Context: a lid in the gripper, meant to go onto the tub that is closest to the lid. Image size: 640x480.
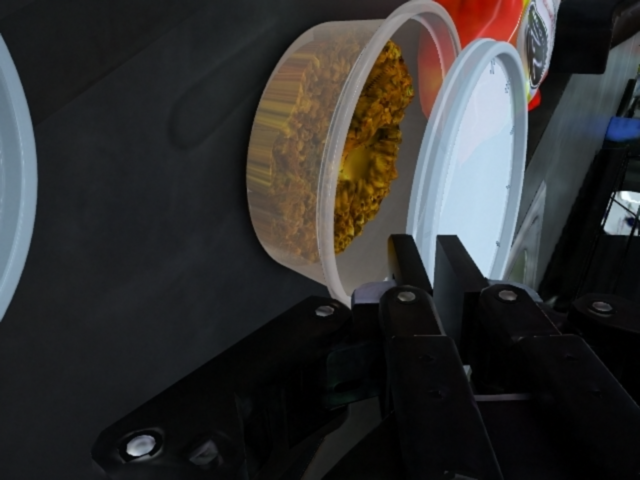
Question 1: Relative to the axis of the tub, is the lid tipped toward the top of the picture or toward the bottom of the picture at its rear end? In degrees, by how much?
5° up

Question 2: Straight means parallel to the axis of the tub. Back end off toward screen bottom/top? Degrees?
Toward screen top, 5°

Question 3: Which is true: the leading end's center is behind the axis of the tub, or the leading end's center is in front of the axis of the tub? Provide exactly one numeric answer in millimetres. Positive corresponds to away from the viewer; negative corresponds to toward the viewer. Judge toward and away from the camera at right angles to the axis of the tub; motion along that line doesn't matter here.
14

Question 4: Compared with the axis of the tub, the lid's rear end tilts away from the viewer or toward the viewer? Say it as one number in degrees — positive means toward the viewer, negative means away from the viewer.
1

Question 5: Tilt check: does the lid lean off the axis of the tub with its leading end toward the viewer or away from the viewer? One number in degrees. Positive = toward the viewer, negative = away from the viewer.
-1
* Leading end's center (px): (467, 204)
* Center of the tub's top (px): (409, 170)
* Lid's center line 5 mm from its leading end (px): (480, 206)
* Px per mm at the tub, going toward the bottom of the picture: 2.7
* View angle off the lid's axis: 74°
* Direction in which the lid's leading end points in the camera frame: [-0.85, -0.18, 0.49]
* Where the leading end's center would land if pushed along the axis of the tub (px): (416, 192)
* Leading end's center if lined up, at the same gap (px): (462, 182)
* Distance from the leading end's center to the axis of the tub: 16 mm
